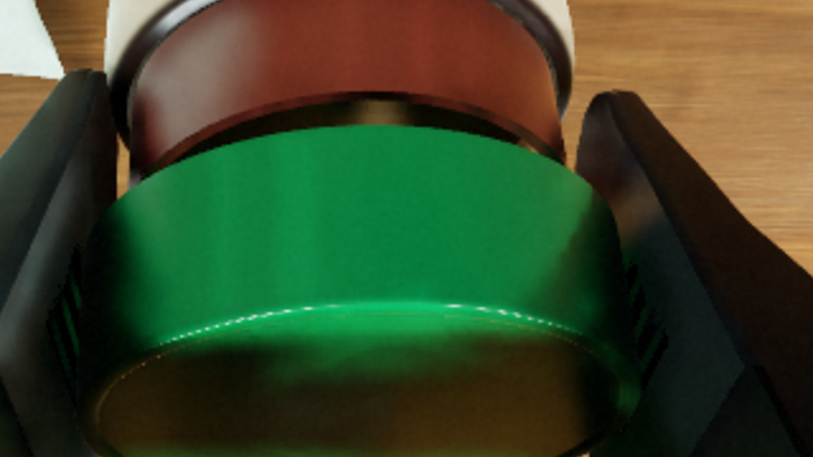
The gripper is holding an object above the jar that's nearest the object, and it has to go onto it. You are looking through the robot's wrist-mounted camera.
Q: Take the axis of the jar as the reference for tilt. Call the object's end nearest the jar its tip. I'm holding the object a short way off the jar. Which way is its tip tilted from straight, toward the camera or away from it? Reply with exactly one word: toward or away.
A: toward
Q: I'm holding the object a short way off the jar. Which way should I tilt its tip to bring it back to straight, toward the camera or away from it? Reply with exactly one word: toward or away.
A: away
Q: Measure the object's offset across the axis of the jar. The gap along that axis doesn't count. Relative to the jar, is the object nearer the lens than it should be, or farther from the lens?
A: Nearer
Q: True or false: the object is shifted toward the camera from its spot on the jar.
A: True
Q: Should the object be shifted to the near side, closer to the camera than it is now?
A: No
